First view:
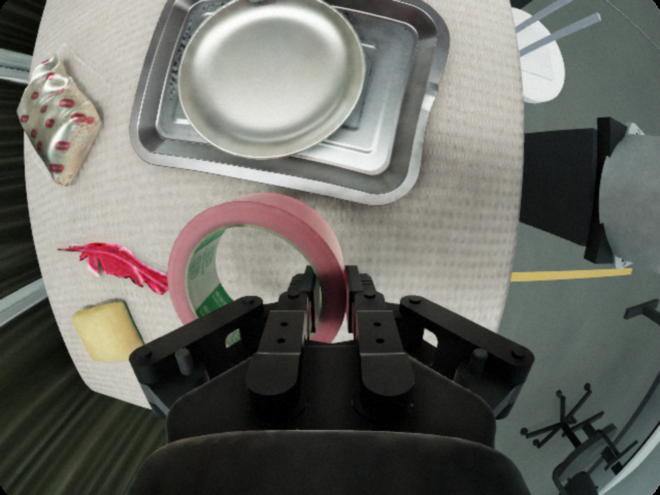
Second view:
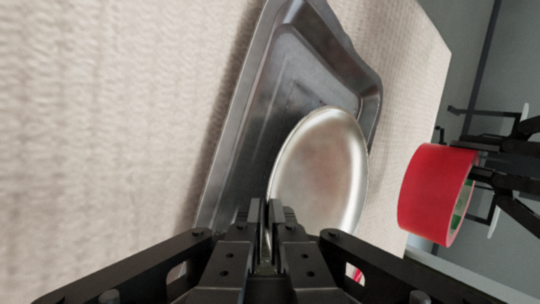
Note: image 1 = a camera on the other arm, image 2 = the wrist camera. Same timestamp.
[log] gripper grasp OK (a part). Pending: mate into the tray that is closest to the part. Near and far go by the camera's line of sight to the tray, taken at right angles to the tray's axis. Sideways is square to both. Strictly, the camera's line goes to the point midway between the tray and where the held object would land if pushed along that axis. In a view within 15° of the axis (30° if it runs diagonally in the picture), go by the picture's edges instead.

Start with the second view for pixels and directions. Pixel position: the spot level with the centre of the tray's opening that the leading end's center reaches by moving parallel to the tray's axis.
(310, 188)
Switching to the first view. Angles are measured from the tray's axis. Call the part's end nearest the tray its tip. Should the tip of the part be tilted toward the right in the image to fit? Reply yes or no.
yes
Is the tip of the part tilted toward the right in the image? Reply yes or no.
no
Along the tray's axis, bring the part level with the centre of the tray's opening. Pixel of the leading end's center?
(271, 73)
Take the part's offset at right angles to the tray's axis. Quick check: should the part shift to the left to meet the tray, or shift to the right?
It should shift to the right.
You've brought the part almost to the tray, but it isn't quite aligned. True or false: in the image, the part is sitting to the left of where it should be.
True
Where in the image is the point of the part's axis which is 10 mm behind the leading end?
(268, 66)
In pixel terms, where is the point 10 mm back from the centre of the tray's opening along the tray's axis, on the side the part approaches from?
(272, 60)
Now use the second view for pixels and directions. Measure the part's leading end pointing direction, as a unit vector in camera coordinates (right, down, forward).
[-0.69, -0.11, 0.72]
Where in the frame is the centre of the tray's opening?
(306, 186)
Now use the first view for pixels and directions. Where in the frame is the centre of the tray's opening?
(274, 64)
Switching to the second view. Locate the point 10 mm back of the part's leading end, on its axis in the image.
(326, 193)
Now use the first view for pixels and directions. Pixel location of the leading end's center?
(269, 70)
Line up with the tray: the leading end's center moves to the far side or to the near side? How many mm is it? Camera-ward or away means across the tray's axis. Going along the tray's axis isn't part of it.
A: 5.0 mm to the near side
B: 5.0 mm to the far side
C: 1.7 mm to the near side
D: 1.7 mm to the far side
B
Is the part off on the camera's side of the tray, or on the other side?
the camera's side
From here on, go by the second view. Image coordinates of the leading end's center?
(316, 190)
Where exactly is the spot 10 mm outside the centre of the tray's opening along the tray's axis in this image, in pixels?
(315, 189)
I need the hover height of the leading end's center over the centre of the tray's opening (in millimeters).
6.2
